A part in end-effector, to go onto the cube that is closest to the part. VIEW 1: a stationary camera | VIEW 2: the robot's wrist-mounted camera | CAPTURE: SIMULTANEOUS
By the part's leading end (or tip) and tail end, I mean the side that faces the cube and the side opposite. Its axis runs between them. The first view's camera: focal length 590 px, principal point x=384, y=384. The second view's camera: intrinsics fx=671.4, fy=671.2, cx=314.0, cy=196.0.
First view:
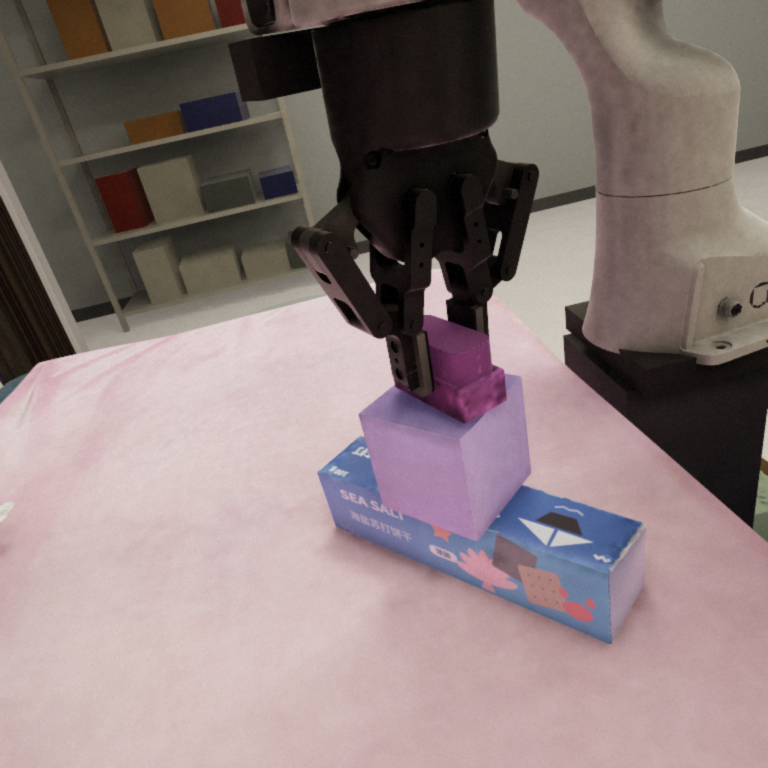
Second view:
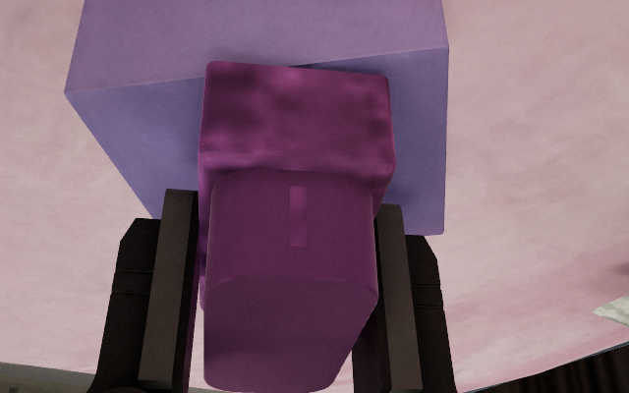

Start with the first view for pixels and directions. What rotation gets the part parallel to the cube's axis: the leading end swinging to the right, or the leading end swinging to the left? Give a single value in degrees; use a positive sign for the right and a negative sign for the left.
0.8

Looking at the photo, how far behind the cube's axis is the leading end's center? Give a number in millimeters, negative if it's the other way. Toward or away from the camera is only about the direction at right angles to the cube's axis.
-4.8

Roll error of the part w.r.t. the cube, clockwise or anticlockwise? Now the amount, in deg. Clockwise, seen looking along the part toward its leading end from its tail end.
clockwise, 16.7 degrees

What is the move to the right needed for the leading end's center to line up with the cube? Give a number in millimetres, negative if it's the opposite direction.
-4.4

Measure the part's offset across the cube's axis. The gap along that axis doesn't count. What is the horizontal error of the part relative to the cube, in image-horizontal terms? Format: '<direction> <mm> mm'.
right 4.4 mm

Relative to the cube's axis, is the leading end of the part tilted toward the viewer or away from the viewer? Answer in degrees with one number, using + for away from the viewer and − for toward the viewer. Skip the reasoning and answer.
1.4
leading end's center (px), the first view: x=448, y=392
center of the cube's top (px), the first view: x=440, y=394
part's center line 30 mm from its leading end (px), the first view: x=441, y=345
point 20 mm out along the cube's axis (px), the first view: x=435, y=363
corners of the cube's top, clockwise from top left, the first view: x=356, y=413, x=425, y=359, x=524, y=375, x=460, y=439
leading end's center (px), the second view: x=281, y=172
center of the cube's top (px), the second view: x=282, y=177
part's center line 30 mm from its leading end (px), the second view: x=279, y=308
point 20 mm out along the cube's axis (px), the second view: x=281, y=261
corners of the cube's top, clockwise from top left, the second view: x=51, y=91, x=451, y=47, x=445, y=237, x=179, y=257
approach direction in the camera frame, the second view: [-0.01, -0.86, 0.51]
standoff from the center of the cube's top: 2.8 mm
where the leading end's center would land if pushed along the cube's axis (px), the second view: x=281, y=160
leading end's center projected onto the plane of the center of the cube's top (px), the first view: x=449, y=396
